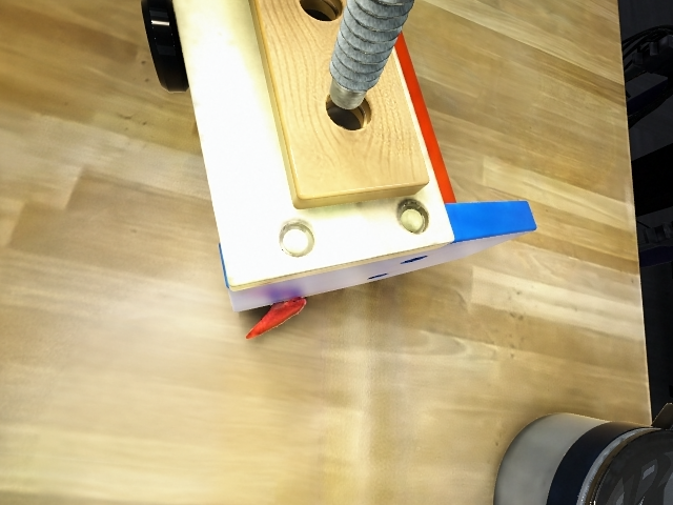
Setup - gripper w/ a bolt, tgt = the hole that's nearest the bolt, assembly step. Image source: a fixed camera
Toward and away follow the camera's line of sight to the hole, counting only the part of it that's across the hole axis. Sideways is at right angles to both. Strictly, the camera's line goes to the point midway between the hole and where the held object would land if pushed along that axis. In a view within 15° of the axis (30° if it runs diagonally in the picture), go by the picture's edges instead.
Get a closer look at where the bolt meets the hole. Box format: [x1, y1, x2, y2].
[200, 0, 470, 270]
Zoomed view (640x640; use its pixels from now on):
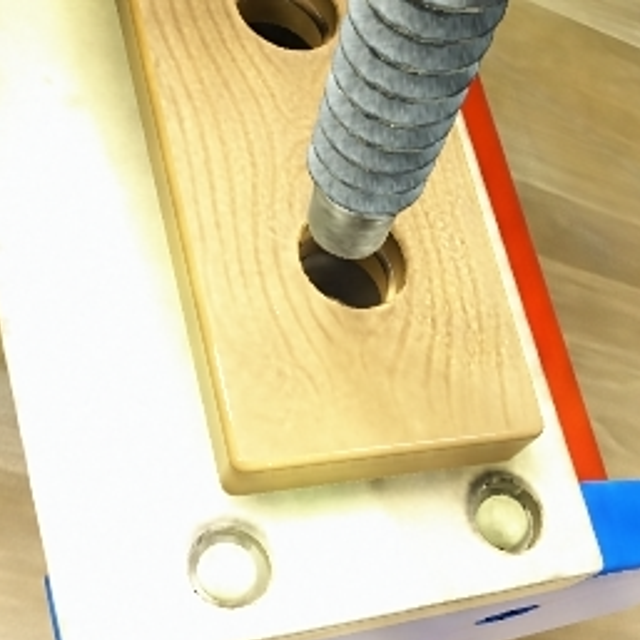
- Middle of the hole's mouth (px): (353,256)
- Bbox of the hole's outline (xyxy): [298, 207, 405, 307]
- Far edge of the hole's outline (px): (372,215)
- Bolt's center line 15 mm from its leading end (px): (389,103)
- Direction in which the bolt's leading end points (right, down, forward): [-0.23, 0.28, 0.93]
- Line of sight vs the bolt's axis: 44°
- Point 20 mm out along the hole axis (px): (414,128)
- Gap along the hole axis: 12.4 mm
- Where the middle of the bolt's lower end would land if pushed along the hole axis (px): (314,297)
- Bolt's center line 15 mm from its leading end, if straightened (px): (395,111)

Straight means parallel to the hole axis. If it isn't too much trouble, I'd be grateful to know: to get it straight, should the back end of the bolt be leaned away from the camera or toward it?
Toward

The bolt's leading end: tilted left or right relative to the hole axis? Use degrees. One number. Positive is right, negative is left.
3

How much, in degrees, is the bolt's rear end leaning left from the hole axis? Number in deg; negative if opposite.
3

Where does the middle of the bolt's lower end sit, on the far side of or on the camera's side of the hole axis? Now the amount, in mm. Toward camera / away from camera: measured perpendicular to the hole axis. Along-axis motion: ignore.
7.7 mm to the camera's side
